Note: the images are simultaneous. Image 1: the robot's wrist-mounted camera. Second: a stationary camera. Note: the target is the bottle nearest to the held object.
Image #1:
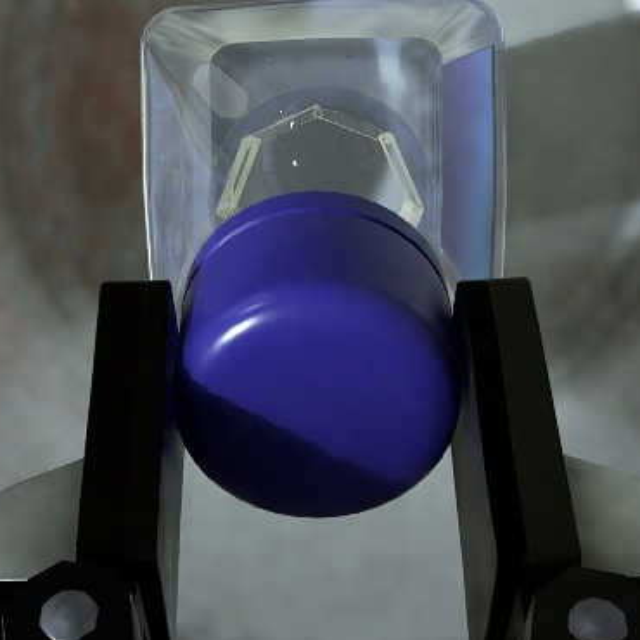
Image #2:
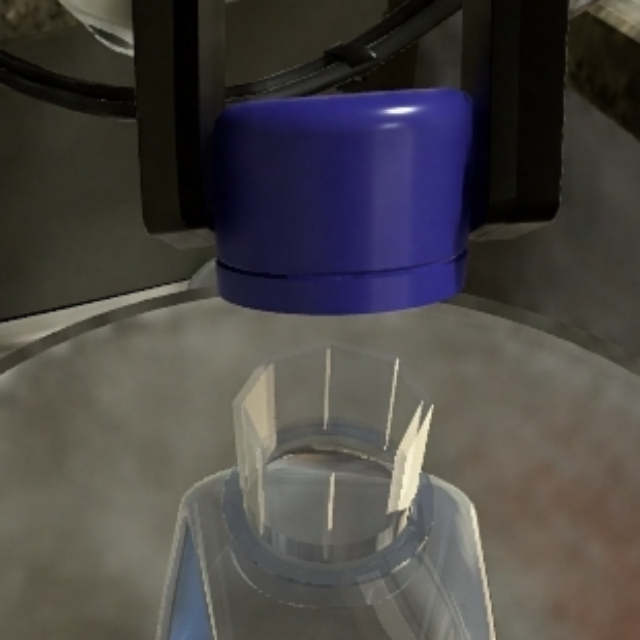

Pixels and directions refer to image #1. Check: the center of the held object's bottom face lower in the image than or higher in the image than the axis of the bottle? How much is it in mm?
lower, 10.9 mm
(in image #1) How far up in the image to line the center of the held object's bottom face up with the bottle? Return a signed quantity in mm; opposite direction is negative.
10.9
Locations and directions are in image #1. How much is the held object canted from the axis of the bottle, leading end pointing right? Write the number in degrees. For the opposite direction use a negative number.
-1
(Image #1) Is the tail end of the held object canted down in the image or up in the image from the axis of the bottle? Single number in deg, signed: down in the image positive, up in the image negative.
23
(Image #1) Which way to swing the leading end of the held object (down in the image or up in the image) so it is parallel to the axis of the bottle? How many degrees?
down, 23°
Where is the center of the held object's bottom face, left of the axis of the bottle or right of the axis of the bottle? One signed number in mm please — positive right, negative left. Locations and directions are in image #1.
-0.1
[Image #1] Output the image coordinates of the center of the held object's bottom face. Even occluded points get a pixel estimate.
(315, 310)
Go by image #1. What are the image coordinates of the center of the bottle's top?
(318, 211)
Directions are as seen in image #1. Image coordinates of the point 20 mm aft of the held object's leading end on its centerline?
(315, 409)
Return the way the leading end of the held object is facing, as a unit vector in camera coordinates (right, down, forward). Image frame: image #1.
[0.04, -0.57, 0.82]
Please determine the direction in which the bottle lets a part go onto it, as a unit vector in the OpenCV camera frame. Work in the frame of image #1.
[0.07, -0.21, 0.98]
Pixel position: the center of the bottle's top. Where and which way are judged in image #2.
(330, 402)
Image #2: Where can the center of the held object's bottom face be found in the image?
(337, 283)
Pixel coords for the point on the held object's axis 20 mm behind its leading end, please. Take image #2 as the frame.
(341, 113)
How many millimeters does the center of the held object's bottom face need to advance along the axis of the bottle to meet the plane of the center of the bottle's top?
11.0 mm
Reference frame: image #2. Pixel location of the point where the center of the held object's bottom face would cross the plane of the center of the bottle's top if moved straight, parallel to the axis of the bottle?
(334, 349)
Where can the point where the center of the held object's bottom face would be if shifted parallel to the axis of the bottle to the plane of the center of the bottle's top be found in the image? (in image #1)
(316, 296)
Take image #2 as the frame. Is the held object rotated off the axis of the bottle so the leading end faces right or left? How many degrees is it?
right, 1°
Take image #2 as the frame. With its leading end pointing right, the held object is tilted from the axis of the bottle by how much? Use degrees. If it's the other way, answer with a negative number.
1
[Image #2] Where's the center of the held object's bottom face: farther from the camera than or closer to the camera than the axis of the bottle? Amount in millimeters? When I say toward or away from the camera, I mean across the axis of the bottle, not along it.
farther, 10.9 mm
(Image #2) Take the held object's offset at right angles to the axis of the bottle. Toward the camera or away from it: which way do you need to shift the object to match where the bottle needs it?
Toward
